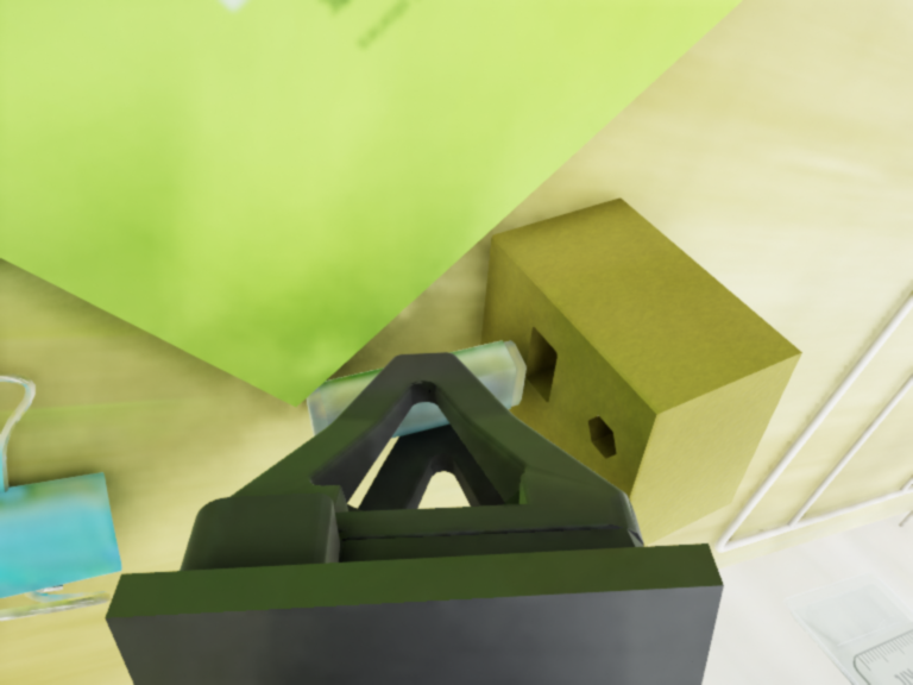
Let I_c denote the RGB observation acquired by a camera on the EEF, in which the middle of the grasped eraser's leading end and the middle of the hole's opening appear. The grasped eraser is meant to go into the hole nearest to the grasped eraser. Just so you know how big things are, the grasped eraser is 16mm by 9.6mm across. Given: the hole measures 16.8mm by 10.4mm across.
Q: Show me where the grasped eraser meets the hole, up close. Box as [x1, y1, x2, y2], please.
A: [270, 180, 630, 540]
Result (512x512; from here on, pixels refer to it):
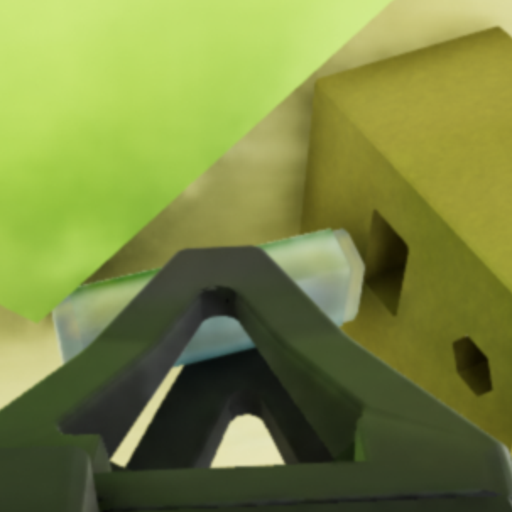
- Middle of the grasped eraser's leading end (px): [352, 273]
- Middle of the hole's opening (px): [384, 263]
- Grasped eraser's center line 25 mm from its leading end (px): [211, 307]
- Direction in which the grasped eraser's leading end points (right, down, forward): [0.95, -0.21, 0.24]
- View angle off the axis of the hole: 63°
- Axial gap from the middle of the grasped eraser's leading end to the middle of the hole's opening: 2.1 mm
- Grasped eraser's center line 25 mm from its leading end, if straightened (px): [222, 322]
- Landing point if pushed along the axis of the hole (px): [362, 270]

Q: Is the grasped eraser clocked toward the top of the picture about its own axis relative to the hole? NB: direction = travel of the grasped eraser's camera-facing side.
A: No

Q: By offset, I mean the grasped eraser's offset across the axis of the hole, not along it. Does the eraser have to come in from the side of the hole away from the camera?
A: Yes

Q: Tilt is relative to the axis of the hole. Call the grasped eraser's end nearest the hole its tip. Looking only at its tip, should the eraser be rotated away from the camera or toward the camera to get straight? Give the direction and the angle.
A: Away from the camera, 8°

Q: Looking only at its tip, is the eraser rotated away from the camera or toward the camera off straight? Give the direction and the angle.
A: Toward the camera, 8°

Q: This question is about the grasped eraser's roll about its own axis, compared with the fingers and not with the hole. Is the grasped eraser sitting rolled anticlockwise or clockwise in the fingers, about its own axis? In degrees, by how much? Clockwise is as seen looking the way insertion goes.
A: Clockwise, 14°
